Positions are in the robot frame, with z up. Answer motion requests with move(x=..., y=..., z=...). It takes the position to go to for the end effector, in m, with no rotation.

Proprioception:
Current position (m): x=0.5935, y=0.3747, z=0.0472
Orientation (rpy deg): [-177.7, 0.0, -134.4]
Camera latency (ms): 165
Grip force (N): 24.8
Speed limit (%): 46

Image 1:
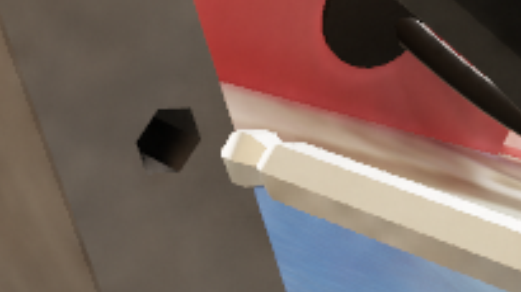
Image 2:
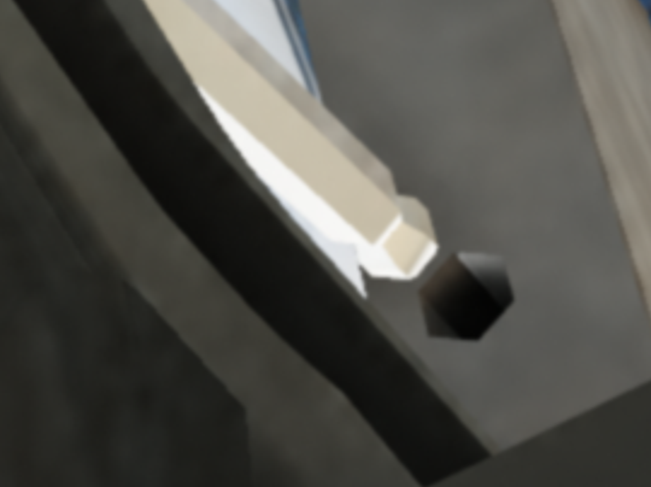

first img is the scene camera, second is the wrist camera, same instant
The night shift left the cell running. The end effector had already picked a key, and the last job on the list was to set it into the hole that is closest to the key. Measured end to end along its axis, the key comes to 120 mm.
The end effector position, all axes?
x=0.5935, y=0.3747, z=0.0472
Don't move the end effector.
move(x=0.5935, y=0.3747, z=0.0472)
